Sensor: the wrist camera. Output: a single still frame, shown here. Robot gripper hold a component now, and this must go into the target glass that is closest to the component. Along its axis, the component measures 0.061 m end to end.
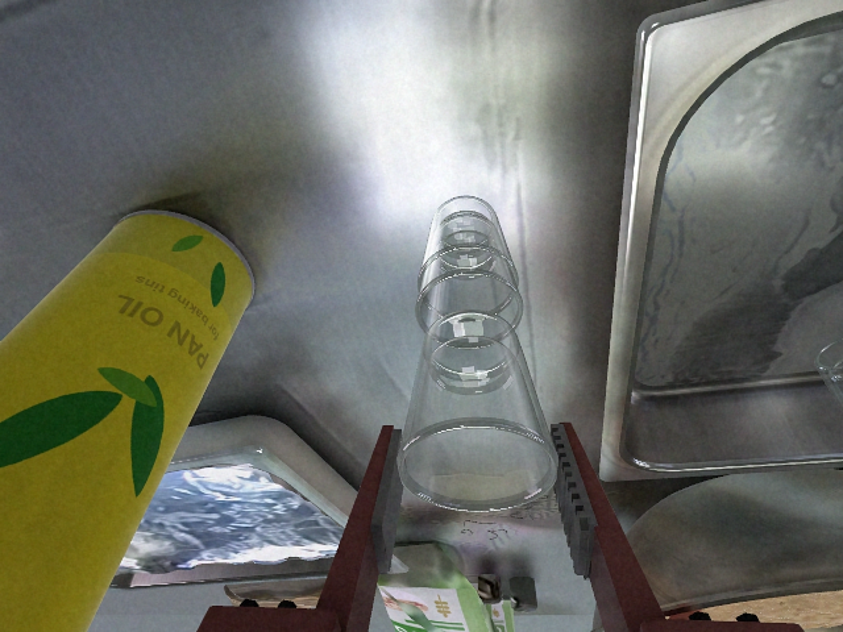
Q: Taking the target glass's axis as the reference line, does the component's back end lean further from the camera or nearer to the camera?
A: Nearer
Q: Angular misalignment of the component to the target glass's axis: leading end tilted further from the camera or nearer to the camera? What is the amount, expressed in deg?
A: 4.5 deg further
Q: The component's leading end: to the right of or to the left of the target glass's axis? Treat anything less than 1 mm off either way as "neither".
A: neither
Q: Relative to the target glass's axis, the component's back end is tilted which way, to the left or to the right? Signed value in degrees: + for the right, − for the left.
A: 0.4
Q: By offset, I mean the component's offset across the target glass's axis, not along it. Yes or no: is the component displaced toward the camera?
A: Yes
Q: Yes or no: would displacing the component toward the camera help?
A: No
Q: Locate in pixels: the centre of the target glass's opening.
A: (468,314)
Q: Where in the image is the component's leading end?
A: (470,344)
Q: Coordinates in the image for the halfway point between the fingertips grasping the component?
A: (475,447)
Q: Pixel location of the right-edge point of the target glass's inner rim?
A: (519,312)
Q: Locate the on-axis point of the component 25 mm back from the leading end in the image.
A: (472,389)
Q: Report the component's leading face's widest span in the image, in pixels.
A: 94
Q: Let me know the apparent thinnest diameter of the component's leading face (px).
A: 68
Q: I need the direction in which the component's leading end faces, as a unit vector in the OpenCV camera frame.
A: [0.05, -0.64, 0.77]
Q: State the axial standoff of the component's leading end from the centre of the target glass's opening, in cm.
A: 2.7
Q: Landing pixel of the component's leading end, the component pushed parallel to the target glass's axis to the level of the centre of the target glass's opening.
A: (468,302)
